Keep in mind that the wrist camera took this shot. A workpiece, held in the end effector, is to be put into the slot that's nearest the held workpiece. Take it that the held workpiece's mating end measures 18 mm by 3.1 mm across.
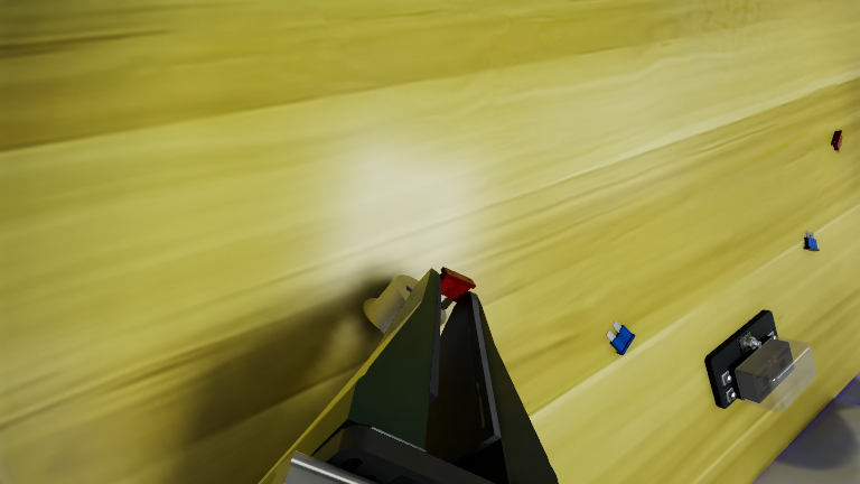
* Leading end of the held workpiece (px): (433, 306)
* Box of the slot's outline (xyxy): [406, 285, 437, 309]
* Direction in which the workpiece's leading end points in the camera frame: [-0.60, 0.75, 0.29]
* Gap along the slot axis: 6.2 mm
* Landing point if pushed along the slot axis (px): (425, 315)
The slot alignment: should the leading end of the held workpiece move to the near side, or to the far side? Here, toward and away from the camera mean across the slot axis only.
Far side
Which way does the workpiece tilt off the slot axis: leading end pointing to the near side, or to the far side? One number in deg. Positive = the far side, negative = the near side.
3
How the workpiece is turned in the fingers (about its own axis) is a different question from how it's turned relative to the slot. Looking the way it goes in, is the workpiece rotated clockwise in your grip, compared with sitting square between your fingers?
No
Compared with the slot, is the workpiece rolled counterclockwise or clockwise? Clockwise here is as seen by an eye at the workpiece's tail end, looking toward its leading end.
Counterclockwise
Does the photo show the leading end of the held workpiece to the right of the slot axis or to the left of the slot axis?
Right
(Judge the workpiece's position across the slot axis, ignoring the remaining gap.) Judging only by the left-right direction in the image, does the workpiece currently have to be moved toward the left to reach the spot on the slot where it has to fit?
Yes
